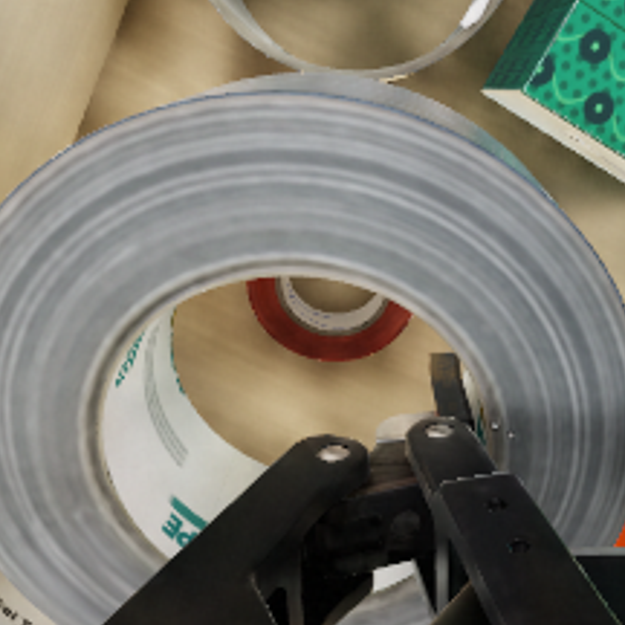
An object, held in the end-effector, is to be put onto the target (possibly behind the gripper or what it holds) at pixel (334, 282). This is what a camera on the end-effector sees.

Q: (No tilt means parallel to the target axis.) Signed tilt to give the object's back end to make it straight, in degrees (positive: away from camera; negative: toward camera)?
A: -4°
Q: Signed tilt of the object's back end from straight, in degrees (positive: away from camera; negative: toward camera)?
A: +4°
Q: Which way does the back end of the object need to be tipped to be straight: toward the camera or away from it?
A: The back end needs to be tipped toward the camera.
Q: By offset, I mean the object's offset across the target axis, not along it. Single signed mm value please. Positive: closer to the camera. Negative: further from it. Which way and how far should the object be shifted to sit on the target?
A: 8.6
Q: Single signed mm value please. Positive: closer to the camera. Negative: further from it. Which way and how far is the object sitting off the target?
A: -8.6
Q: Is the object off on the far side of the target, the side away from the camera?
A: Yes
